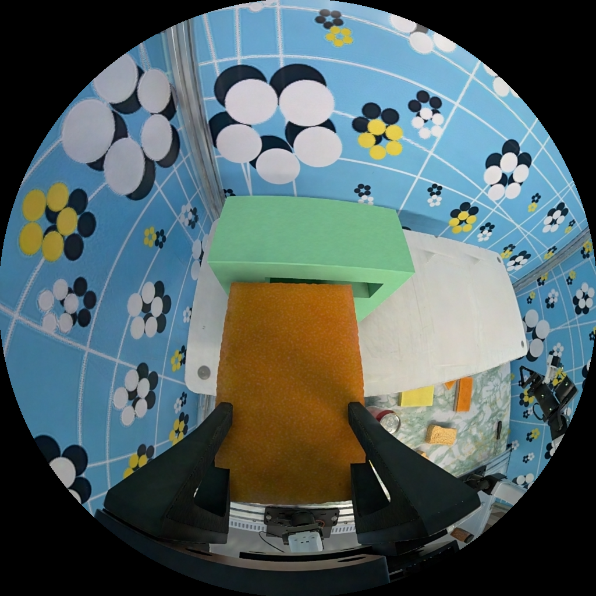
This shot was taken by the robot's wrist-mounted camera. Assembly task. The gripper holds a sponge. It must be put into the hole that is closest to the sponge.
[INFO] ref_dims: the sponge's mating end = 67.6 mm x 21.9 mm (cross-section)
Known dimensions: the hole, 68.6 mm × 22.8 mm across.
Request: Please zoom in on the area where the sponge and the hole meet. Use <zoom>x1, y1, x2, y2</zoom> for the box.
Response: <zoom>70, 150, 430, 510</zoom>
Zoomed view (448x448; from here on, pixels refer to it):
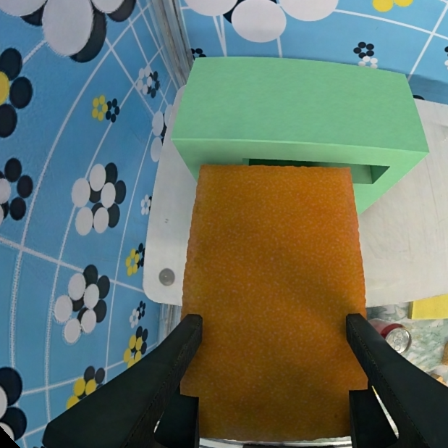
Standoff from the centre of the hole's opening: 3 mm

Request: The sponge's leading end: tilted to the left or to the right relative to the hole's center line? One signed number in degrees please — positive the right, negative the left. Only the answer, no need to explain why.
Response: -1

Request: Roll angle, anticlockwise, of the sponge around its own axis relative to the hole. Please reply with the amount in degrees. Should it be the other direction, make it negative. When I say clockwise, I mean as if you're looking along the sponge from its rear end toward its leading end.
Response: 1

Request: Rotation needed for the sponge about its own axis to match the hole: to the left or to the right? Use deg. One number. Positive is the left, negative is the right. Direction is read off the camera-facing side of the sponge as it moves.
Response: -1

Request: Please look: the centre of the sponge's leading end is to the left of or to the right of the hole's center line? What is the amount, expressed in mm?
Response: Left, 19 mm
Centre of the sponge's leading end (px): (275, 176)
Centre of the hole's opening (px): (315, 172)

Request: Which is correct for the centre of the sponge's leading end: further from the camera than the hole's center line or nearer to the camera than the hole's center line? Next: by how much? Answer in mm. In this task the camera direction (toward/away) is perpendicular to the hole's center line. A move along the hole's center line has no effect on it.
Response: Nearer, 1 mm
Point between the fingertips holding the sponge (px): (274, 316)

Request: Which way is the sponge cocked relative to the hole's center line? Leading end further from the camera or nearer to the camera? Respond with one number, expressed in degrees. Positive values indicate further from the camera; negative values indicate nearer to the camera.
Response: 5

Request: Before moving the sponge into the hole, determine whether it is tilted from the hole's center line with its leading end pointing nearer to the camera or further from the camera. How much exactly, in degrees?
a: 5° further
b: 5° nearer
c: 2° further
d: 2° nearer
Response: a
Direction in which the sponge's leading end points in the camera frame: [0.00, -0.89, 0.46]
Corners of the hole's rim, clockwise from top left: (242, 158), (390, 166), (373, 184), (245, 179)
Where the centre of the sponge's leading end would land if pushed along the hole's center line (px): (275, 171)
